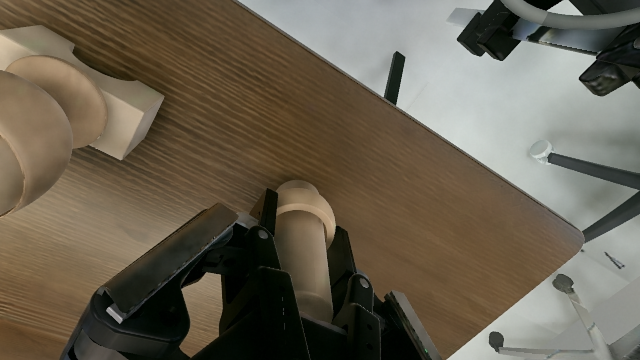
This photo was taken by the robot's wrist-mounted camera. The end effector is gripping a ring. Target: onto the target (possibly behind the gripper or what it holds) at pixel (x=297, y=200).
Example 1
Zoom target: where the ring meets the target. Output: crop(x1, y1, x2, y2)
crop(220, 140, 340, 260)
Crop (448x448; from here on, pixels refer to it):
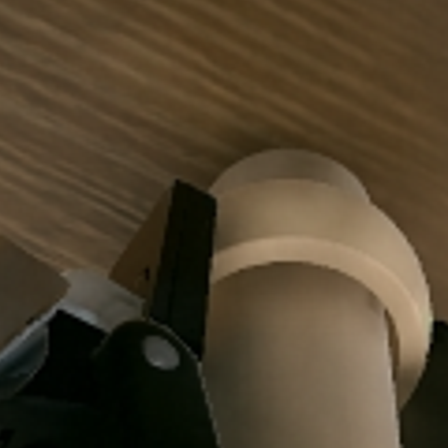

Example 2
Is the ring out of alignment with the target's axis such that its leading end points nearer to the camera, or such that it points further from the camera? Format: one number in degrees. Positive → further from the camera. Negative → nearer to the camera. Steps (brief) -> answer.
If it were straight, the ring would be seen about 35° from end-on
It's seen about 36° from end-on
Its rear end leans 36 - 35 = 1° further from the camera, so its leading end points nearer to the camera
So: -1

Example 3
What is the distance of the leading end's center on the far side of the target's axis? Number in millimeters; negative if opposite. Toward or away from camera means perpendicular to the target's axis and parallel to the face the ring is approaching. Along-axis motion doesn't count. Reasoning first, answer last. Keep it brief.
Leading end at (288, 288), target at (287, 224)
Gap along the axis ≈ 21.5 mm
Pushed straight on, it lands at (287, 215)
Its miss has a component of 9.5 px nearer to the camera
Scale that way ≈ 5.0 px/mm
Offset = 9.5 / 5.0 = 1.9 mm
So: -1.9
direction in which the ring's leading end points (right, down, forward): [-0.05, -0.49, 0.87]
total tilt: 1 degree
